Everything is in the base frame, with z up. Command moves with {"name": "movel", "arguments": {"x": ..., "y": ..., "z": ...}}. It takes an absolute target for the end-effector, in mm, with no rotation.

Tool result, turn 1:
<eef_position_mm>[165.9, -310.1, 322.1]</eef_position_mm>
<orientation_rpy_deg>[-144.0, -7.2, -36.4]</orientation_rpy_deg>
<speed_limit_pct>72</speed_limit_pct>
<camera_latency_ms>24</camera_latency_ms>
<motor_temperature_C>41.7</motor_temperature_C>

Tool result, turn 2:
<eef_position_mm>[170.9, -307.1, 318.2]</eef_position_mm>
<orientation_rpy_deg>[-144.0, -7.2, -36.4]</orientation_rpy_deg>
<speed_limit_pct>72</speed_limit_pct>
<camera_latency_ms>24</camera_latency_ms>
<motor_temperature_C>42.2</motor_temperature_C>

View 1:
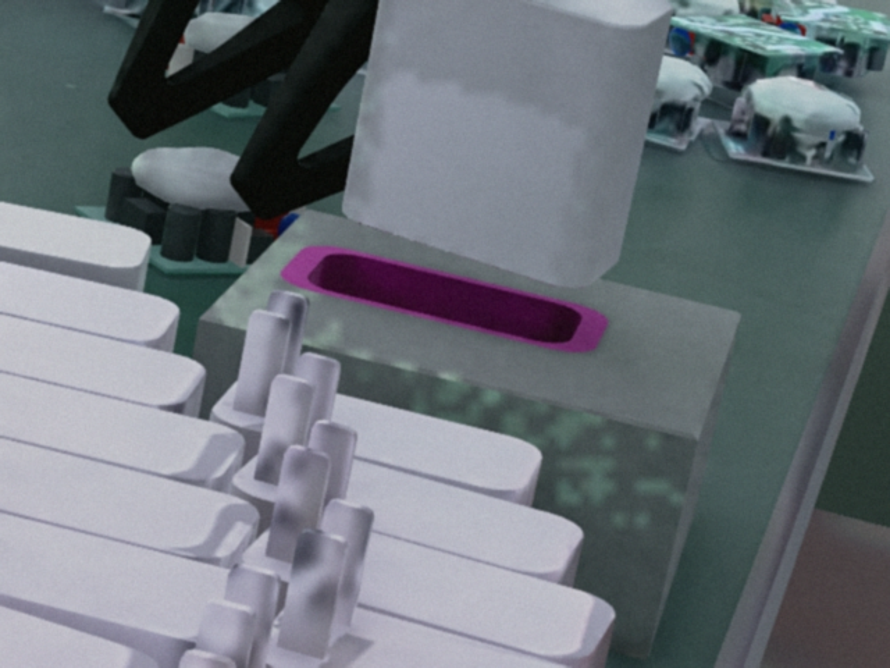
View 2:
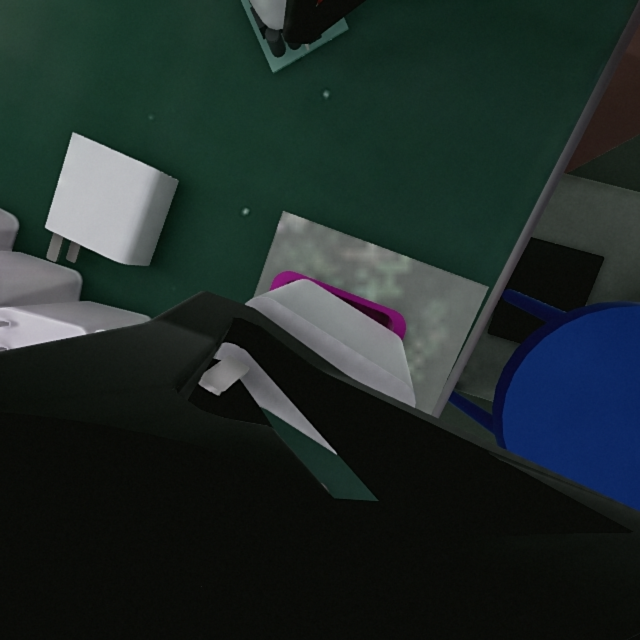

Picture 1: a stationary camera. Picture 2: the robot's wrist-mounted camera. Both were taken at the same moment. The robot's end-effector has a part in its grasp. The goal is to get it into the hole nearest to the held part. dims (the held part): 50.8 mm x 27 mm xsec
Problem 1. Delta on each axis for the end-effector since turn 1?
[5.0, 3.0, -3.9]

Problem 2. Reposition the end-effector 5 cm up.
{"name": "movel", "arguments": {"x": 170.9, "y": -307.1, "z": 368.2}}
